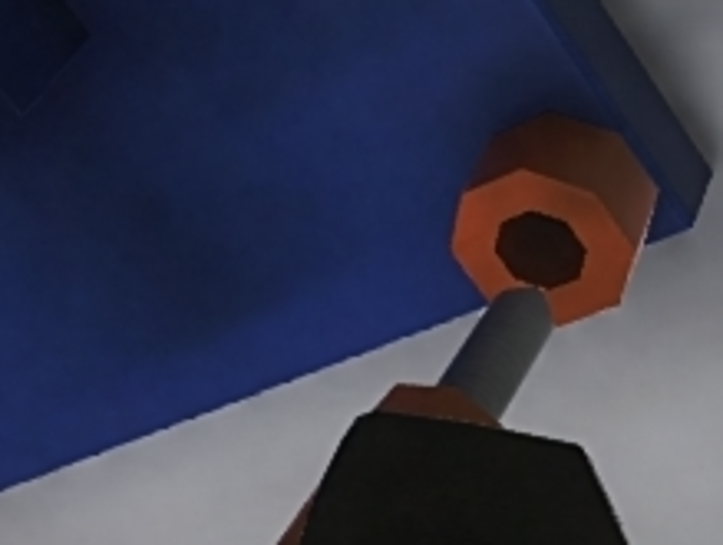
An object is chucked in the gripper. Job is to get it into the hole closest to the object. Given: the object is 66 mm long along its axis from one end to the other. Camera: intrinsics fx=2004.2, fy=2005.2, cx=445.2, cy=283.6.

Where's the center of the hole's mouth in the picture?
(540, 250)
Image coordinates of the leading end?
(533, 299)
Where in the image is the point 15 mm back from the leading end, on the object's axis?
(486, 374)
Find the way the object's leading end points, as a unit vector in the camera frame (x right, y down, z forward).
[0.34, -0.48, 0.81]
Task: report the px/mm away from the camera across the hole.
7.0
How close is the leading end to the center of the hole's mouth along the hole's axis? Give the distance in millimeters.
13 mm
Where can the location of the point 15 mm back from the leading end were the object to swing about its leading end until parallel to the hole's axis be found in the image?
(492, 390)
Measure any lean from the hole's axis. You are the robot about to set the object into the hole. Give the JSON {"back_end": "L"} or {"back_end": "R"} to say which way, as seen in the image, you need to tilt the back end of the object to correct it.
{"back_end": "R"}
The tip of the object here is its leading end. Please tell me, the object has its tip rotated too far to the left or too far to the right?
Too far to the right.
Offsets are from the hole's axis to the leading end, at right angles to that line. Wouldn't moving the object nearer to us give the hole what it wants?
No
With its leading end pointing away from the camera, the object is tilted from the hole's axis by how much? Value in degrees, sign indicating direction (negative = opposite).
6
